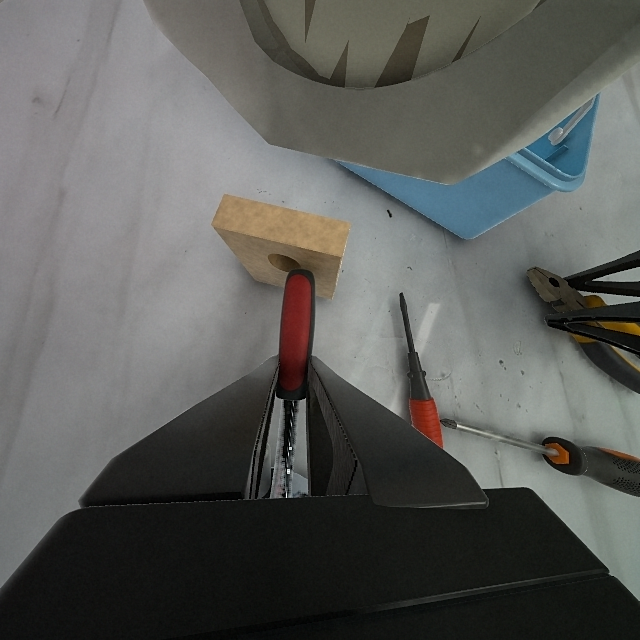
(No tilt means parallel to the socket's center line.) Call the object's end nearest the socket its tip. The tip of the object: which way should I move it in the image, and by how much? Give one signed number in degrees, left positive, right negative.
-10°
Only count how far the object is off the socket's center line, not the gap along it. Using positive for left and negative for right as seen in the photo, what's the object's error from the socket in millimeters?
-9.9 mm
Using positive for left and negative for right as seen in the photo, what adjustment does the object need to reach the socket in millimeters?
+9.9 mm
